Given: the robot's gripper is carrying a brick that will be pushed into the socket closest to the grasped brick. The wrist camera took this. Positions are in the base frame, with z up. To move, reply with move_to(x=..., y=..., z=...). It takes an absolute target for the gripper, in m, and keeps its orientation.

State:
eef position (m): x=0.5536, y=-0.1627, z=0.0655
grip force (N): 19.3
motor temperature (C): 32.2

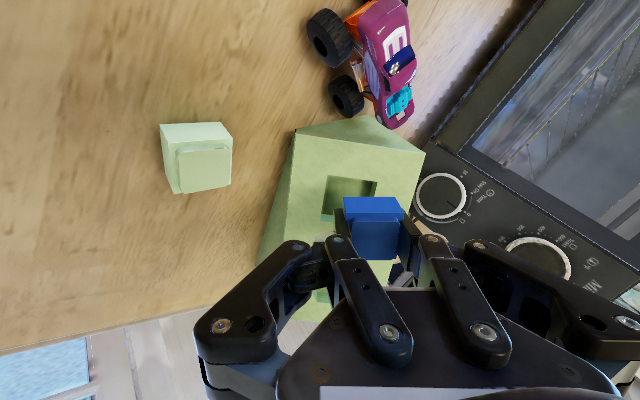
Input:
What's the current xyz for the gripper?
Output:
x=0.5536, y=-0.1627, z=0.0655
